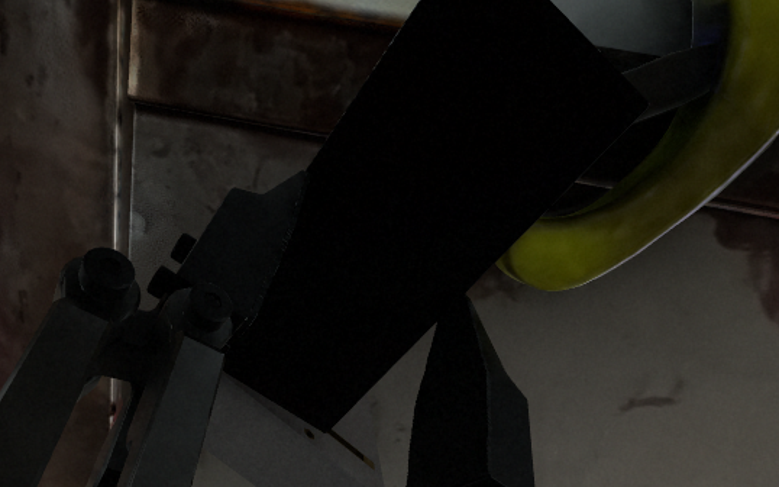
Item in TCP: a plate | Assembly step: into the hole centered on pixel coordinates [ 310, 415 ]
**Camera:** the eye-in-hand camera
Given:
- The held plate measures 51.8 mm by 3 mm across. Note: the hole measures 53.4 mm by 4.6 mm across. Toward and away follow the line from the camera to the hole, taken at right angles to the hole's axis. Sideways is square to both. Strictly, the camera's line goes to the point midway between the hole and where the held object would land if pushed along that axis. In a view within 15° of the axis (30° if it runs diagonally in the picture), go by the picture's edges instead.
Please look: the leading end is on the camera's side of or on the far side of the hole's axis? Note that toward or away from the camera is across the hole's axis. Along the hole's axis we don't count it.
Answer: Camera's side
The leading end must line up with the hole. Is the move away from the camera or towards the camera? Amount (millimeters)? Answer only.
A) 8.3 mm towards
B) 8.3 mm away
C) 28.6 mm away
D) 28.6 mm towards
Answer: C
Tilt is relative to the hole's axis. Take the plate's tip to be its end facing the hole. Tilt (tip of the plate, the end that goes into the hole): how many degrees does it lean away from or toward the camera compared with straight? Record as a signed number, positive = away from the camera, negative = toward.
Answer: 6°
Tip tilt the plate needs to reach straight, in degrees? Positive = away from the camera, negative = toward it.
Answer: -6°
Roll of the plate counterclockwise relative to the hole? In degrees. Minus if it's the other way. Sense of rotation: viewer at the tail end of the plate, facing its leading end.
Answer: +6
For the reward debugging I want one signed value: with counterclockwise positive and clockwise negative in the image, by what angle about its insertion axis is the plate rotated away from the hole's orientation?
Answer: 6°
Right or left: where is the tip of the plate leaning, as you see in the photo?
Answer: right
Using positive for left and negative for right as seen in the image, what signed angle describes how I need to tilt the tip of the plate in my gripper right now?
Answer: 3°
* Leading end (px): (259, 391)
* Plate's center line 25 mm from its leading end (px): (307, 332)
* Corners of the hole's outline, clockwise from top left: (254, 368), (363, 454), (364, 461), (253, 373)
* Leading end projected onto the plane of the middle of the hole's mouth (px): (248, 402)
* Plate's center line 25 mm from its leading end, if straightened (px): (313, 333)
